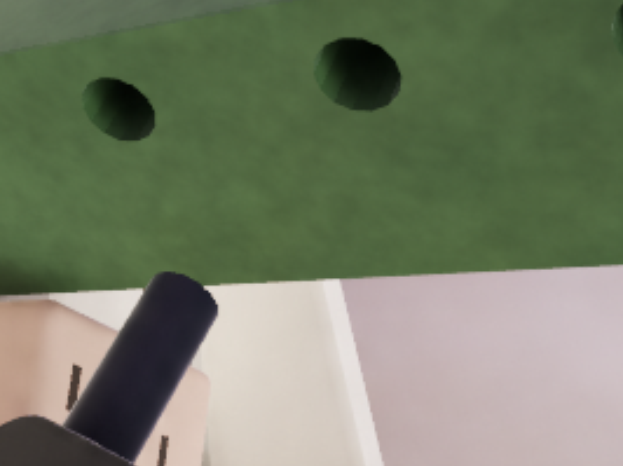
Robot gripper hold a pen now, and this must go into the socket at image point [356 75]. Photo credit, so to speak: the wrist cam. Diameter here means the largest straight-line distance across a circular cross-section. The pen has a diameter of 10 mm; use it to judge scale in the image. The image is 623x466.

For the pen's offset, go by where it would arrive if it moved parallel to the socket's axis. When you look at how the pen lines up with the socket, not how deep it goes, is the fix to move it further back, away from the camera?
No
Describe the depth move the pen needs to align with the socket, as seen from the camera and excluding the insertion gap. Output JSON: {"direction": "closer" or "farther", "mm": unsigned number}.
{"direction": "closer", "mm": 23}
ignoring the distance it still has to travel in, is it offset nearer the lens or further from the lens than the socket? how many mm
further from the lens, 23 mm
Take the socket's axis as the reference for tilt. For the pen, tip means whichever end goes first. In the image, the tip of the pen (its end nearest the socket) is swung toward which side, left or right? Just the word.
right
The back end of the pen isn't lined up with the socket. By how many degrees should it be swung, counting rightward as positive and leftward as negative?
+4°
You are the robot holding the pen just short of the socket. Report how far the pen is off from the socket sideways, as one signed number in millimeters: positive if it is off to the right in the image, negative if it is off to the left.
-8 mm
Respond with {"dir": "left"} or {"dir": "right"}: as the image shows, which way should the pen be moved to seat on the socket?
{"dir": "right"}
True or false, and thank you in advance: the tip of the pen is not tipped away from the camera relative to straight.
True
